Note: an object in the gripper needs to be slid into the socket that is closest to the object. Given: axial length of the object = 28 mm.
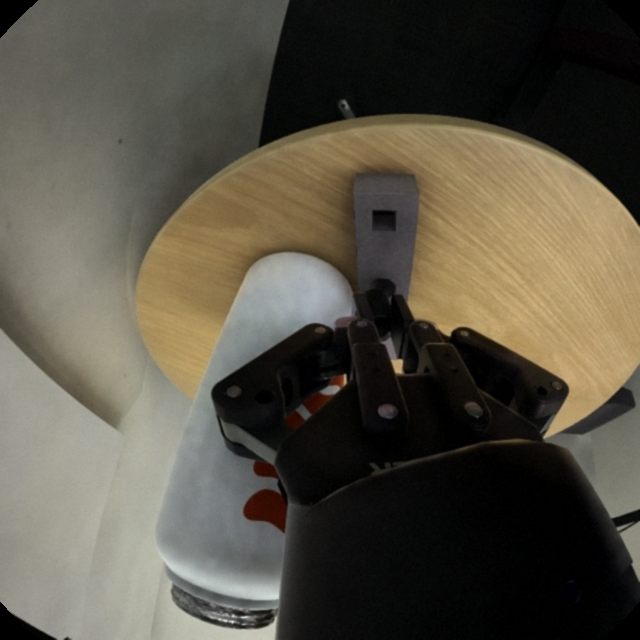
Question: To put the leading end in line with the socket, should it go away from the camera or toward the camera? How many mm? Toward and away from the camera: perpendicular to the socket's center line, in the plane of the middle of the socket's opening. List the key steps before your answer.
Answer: Leading end at x=375, y=297, socket at x=381, y=288
Gap along the axis ≈ 8.8 mm
Pushed straight in, it lands at x=375, y=287
Its miss has a component of 1.6 px toward the camera
Scale that way ≈ 1.12 px/mm
Offset = 1.6 / 1.12 = 1.4 mm
Answer: Away, 1.4 mm
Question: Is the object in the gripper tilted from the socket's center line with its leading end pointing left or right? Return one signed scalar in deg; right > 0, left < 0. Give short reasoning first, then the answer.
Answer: Leading end at x=375, y=297
20 mm back along its center line: x=378, y=322
If it were straight, that would be at x=373, y=322
The difference has a component of 4.2 px right
At about 1.75 px/mm, that's 4.2 / 1.75 = 2.4 mm
Its rear end leans asin(2.4 / 20) = 7° that way, so its leading end points left
Answer: -7
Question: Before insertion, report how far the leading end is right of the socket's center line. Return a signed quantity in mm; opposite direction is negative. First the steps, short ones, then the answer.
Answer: Leading end at x=375, y=297, socket at x=381, y=288
Gap along the axis ≈ 8.8 mm
Pushed straight in, it lands at x=375, y=287
Its miss has a component of 6.5 px left
Scale that way ≈ 1.57 px/mm
Offset = 6.5 / 1.57 = 4.1 mm
Answer: -4.1
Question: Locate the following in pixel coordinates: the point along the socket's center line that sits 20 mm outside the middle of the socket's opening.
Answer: x=381, y=312
